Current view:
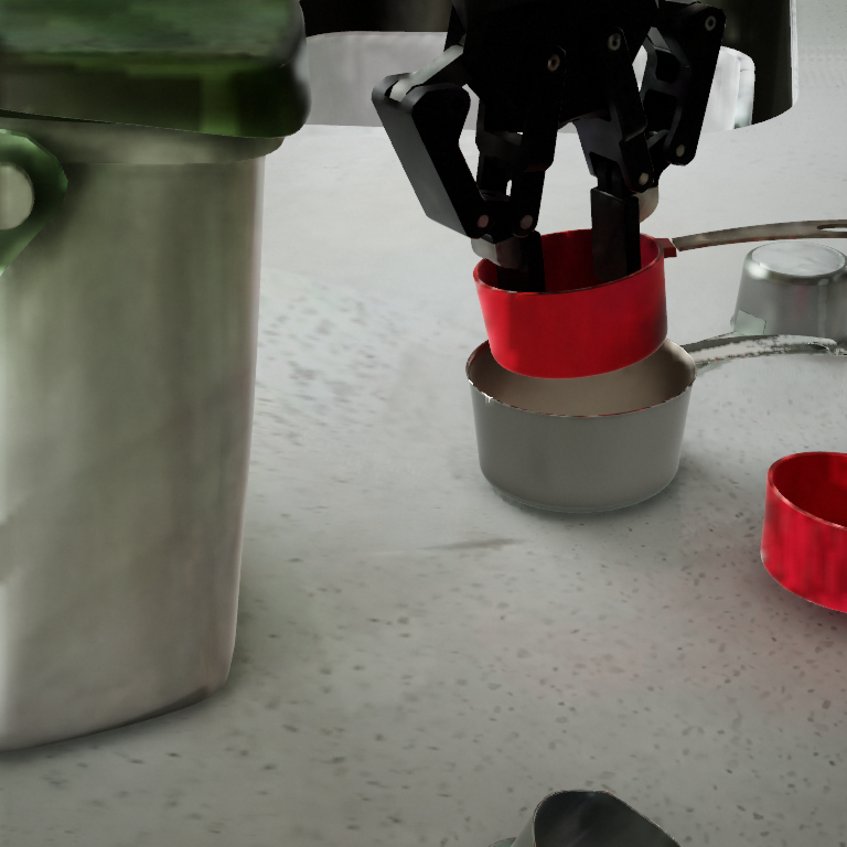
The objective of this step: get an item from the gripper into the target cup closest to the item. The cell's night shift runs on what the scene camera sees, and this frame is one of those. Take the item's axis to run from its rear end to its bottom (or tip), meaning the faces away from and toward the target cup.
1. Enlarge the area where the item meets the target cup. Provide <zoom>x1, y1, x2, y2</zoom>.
<zoom>340, 200, 750, 610</zoom>
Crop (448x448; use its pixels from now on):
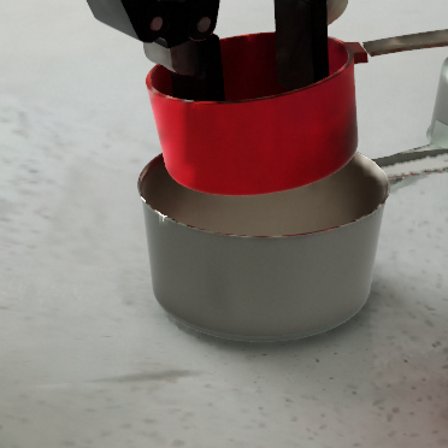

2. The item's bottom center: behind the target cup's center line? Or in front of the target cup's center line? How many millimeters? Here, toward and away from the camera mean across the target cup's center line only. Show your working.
Bottom at (262, 161), target cup at (263, 182)
Gap along the axis ≈ 7.6 mm
Pushed straight in, it lands at (262, 181)
Its miss has a component of 1.2 px away from the viewer
Scale that way ≈ 1.24 px/mm
Offset = 1.2 / 1.24 = 1.0 mm
So: Behind, 1.0 mm

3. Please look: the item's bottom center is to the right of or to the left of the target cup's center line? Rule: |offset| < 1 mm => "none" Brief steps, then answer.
Bottom at (262, 161), target cup at (263, 182)
Gap along the axis ≈ 7.6 mm
Pushed straight in, it lands at (262, 181)
Its miss has a component of 0.9 px to the left
Scale that way ≈ 2.84 px/mm
Offset = 0.9 / 2.84 = 0.3 mm
So: none

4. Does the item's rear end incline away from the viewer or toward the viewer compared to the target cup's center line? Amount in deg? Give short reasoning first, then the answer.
If it were straight, the item would be seen about 65° from end-on
It's seen about 69° from end-on
Its rear end leans 69 - 65 = 4° away from the viewer, so its bottom points toward the viewer
So: Away, 4°

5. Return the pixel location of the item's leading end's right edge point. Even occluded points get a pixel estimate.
(357, 151)

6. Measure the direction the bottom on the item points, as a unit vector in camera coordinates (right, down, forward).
[0.15, 0.91, 0.39]

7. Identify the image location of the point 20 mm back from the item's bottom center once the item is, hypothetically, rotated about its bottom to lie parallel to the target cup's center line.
(263, 109)

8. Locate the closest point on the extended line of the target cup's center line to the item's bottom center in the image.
(263, 163)
